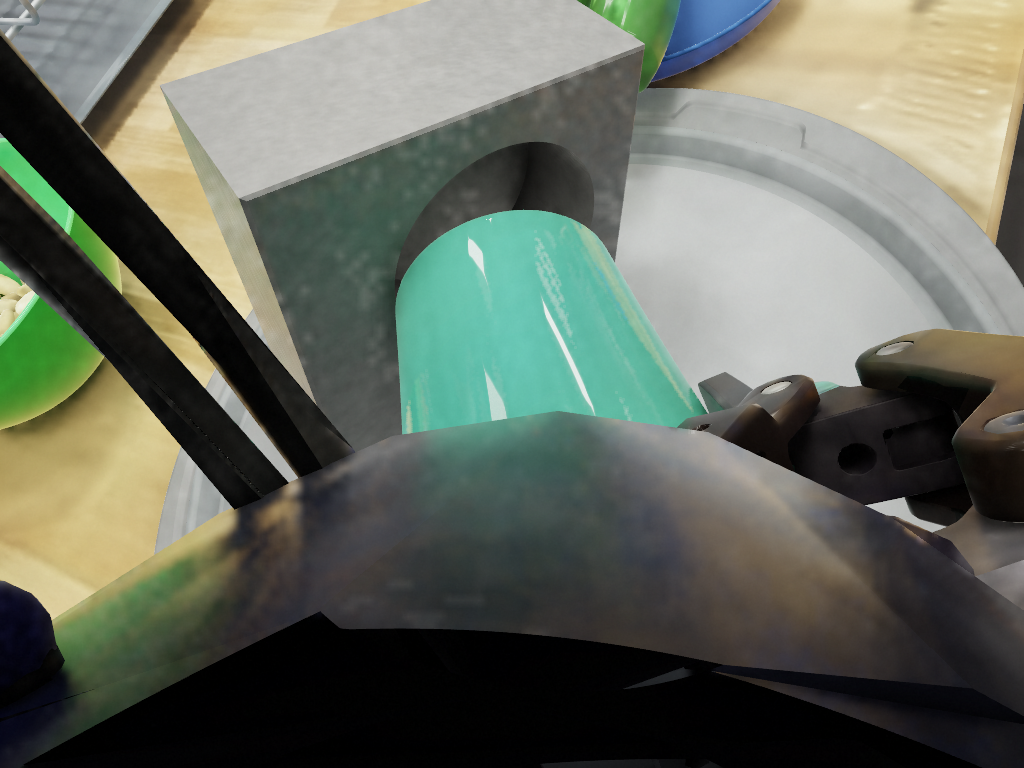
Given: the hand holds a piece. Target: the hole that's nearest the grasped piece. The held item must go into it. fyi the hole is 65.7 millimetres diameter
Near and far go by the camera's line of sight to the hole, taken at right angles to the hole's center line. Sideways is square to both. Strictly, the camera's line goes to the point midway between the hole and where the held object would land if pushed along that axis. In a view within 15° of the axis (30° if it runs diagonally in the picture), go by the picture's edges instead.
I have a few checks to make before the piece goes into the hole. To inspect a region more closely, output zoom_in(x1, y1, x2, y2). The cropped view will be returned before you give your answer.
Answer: zoom_in(160, 10, 680, 530)
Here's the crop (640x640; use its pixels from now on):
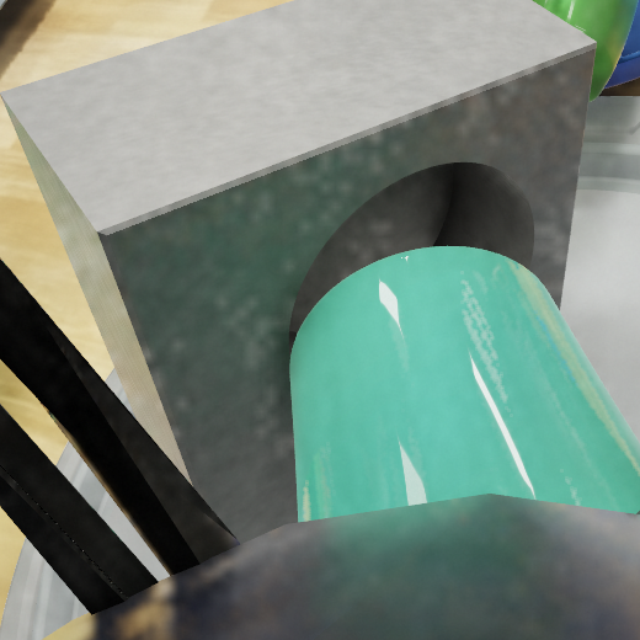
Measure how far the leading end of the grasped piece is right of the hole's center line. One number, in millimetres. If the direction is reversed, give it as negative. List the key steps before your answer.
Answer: Leading end at (422, 339), hole at (418, 298)
Gap along the axis ≈ 10.7 mm
Pushed straight in, it lands at (396, 311)
Its miss has a component of 25.7 px left
Scale that way ≈ 4.46 px/mm
Offset = 25.7 / 4.46 = 5.8 mm
=> -5.8
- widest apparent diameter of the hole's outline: 295 px
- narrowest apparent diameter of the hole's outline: 187 px
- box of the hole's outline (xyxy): [289, 162, 533, 411]
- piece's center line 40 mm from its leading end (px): (466, 489)
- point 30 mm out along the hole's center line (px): (497, 378)
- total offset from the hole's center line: 6.2 mm
